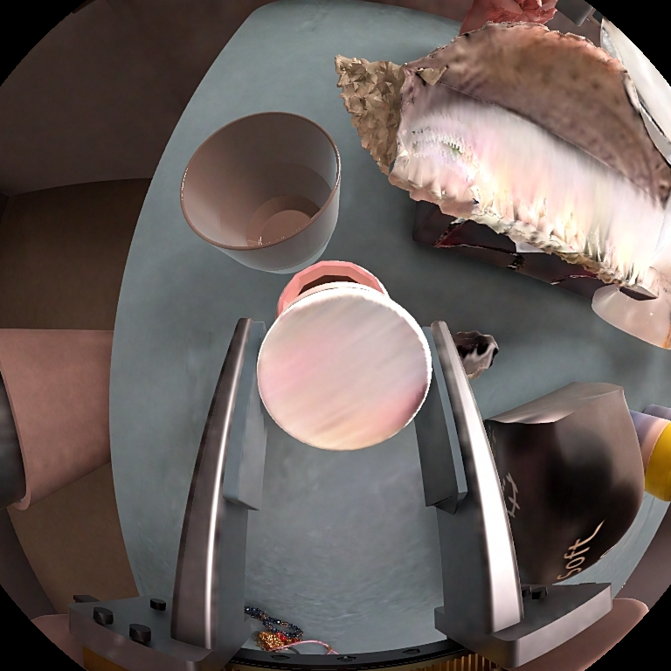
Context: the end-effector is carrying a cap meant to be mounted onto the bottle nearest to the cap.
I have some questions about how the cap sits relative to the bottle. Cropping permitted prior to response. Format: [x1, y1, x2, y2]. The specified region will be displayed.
[190, 190, 500, 500]
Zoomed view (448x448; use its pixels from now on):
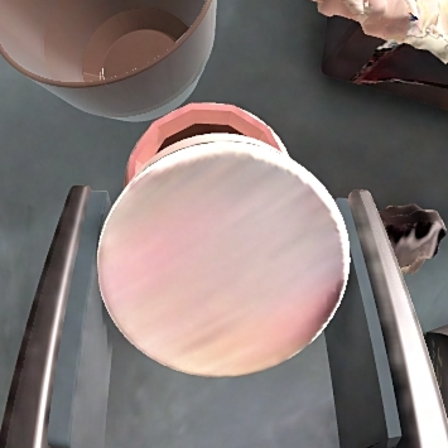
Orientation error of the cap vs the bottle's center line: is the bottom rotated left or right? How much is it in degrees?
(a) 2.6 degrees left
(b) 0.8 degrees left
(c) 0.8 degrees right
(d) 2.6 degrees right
a
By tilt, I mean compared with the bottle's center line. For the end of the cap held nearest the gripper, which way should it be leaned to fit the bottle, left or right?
left
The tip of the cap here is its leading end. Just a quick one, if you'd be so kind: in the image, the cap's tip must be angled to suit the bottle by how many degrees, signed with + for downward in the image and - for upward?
+15.5°
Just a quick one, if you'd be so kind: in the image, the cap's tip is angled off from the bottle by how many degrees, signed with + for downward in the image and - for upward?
-15.5°
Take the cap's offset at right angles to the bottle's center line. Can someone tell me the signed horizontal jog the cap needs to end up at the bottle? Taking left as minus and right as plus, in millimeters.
-2.2 mm
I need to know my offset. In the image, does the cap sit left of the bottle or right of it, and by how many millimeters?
Right of it, 2.2 mm
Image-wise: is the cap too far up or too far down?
Too far down
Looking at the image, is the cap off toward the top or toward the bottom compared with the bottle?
It's off toward the bottom of the image.
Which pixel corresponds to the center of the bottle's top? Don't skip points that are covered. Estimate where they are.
(208, 182)
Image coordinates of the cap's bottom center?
(219, 236)
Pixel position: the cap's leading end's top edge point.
(221, 132)
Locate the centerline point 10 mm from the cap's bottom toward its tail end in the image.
(222, 255)
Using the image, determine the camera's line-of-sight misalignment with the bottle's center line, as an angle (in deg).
3.7
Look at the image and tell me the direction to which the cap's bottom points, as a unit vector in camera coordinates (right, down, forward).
[-0.04, -0.27, 0.96]
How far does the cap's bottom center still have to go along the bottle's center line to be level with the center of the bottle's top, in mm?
Hard to tell from nearly end-on: probably 0 to 8 mm. A side view would help.
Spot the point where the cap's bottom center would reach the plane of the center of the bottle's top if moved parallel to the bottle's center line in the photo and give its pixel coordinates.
(219, 234)
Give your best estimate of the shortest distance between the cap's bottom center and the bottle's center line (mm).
11.4
